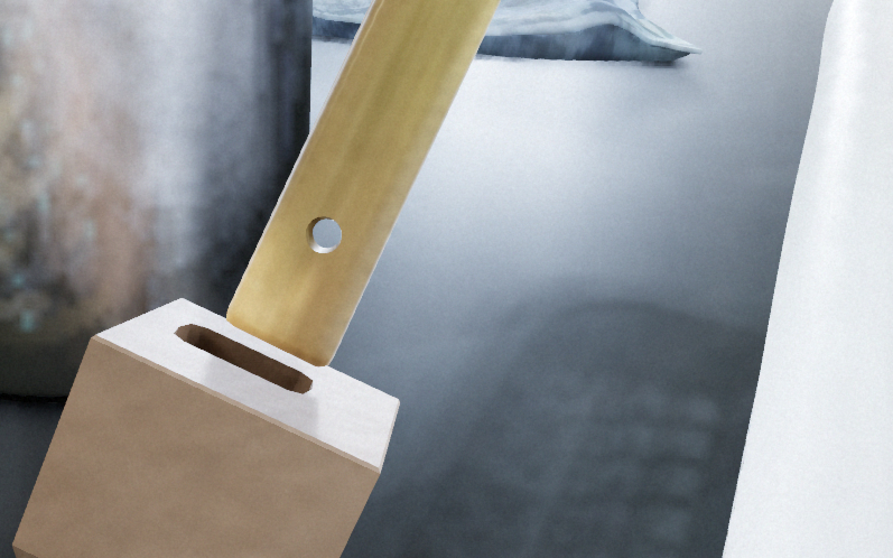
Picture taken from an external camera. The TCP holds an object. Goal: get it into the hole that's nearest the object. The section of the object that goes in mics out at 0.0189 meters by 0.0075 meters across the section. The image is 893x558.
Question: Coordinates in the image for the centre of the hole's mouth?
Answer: [245, 357]

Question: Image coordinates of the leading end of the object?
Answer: [275, 345]

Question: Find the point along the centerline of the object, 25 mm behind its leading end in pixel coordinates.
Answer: [340, 205]

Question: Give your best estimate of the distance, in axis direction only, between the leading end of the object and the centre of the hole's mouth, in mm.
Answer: 4

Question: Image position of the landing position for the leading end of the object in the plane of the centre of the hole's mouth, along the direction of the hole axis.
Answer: [265, 368]

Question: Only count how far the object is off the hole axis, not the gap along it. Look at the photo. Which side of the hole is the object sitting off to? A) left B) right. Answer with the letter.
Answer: B

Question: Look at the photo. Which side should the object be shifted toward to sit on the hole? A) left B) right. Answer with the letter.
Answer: A

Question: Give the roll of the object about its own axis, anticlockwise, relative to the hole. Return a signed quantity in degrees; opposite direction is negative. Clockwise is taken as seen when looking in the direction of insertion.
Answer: 1

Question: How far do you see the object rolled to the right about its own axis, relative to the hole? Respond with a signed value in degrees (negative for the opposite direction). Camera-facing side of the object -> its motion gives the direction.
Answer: 1

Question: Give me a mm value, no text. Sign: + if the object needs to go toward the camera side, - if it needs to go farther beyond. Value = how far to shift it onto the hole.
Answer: -1

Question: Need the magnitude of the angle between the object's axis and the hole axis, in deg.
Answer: 1
